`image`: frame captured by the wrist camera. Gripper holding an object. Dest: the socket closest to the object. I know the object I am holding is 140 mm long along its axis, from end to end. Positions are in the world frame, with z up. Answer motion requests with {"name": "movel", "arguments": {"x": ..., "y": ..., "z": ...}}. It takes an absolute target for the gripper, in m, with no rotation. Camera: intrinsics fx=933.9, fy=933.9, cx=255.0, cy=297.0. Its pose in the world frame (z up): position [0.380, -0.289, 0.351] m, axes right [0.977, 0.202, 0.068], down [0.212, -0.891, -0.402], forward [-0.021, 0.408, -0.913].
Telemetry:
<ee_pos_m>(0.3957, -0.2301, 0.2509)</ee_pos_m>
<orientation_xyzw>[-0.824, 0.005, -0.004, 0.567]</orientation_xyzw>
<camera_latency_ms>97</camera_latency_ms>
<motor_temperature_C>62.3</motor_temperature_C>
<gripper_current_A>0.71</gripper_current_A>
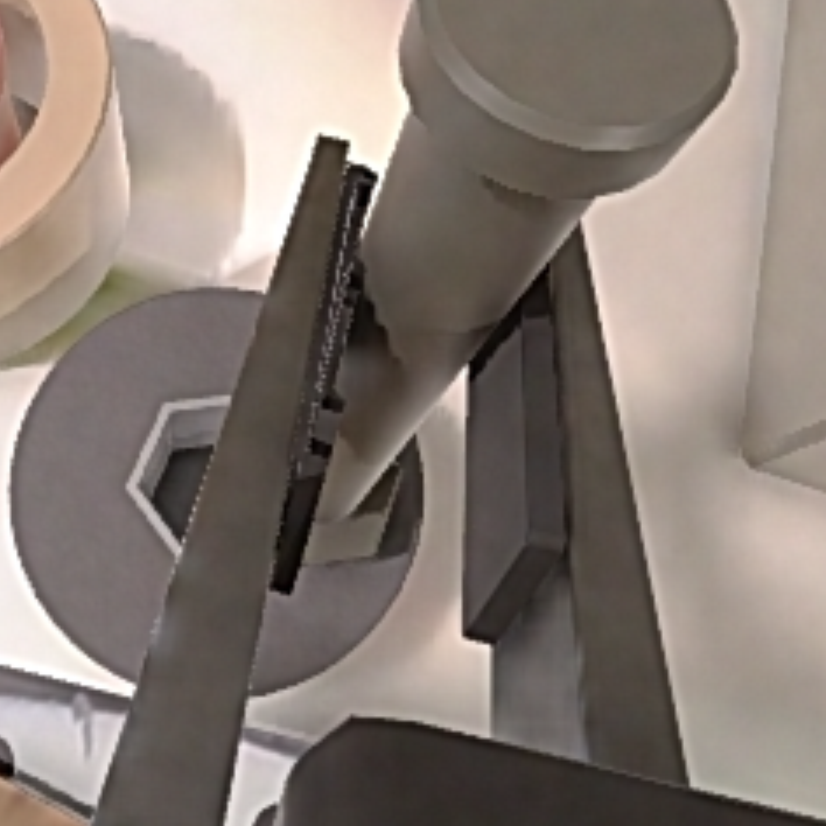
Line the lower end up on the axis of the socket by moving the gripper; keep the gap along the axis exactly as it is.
{"name": "movel", "arguments": {"x": 0.3760, "y": -0.2294, "z": 0.2509}}
